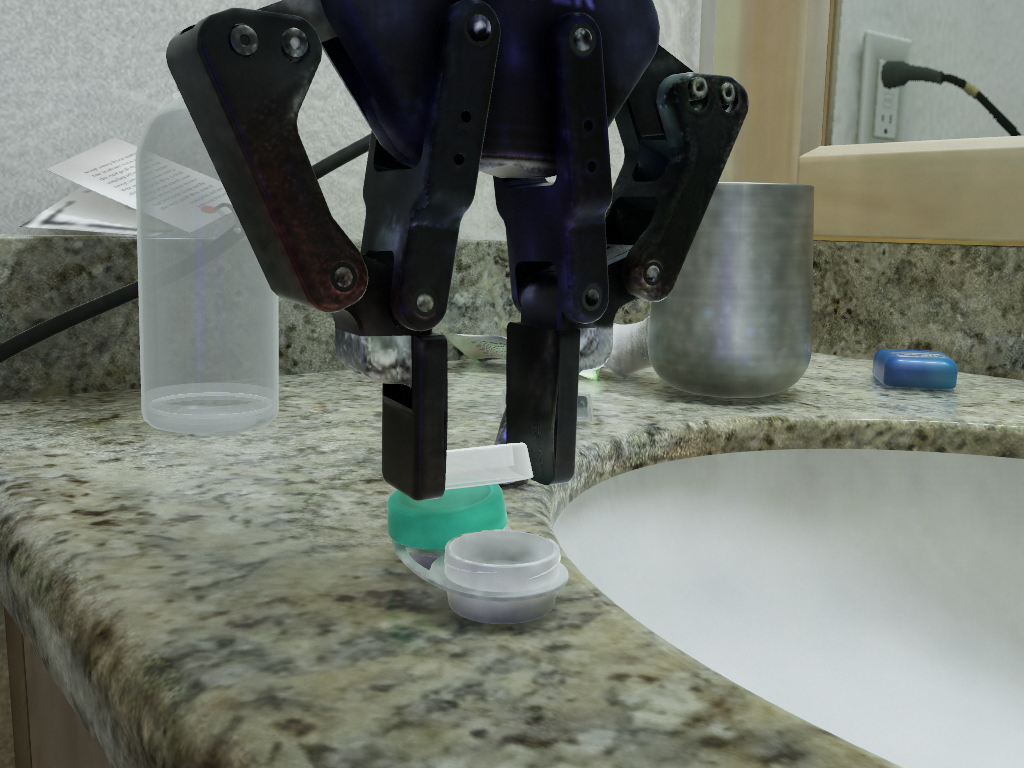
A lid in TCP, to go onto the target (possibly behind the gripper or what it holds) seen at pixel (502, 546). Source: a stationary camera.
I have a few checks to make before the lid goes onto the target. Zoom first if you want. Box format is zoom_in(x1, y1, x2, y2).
zoom_in(320, 370, 630, 680)
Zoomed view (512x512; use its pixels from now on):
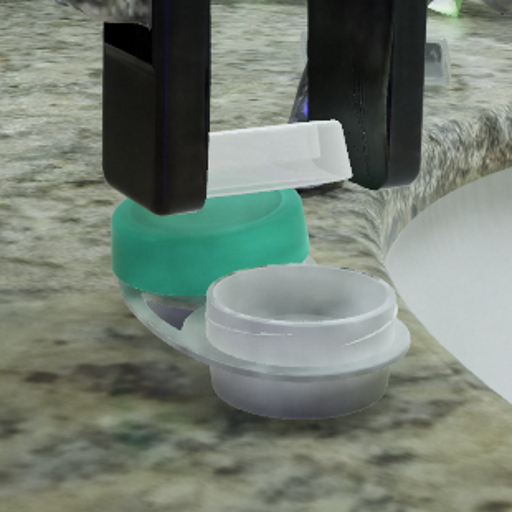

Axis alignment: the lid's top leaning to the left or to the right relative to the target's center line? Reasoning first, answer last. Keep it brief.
Lower end at [246, 189]
10 mm back along its center line: [238, 122]
If it were straight, that would be at [246, 123]
The difference has a component of 8.2 px to the left
At about 6.77 px/mm, that's 8.2 / 6.77 = 1.2 mm
Its top leans asin(1.2 / 10) = 7° that way, so its lower end points to the right
Answer: Left

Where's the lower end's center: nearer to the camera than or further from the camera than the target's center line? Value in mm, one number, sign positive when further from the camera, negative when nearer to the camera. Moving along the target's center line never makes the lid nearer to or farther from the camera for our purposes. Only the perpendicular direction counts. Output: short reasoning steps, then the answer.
Lower end at [246, 189], target at [301, 291]
Gap along the axis ≈ 11.7 mm
Pushed straight on, it lands at [245, 265]
Its miss has a component of 25.6 px further from the camera
Scale that way ≈ 2.16 px/mm
Offset = 25.6 / 2.16 = 11.9 mm
Answer: +11.9

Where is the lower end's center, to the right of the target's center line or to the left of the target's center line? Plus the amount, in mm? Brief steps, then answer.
Lower end at [246, 189], target at [301, 291]
Gap along the axis ≈ 11.7 mm
Pushed straight on, it lands at [245, 265]
Its miss has a component of 56.1 px to the left
Scale that way ≈ 6.86 px/mm
Offset = 56.1 / 6.86 = 8.2 mm
Answer: 8.2 mm left

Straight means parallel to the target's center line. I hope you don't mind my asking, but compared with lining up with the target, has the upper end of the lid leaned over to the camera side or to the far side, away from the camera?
Far side

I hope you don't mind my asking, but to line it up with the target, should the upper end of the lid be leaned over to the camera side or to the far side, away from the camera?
Camera side

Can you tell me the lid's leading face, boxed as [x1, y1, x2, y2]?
[138, 177, 351, 202]

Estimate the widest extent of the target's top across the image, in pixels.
188

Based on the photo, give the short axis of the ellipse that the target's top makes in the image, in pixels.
61

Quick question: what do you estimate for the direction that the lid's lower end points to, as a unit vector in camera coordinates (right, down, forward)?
[0.11, 0.99, -0.06]

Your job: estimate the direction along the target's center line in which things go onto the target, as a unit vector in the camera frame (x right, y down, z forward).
[-0.02, 0.99, 0.16]
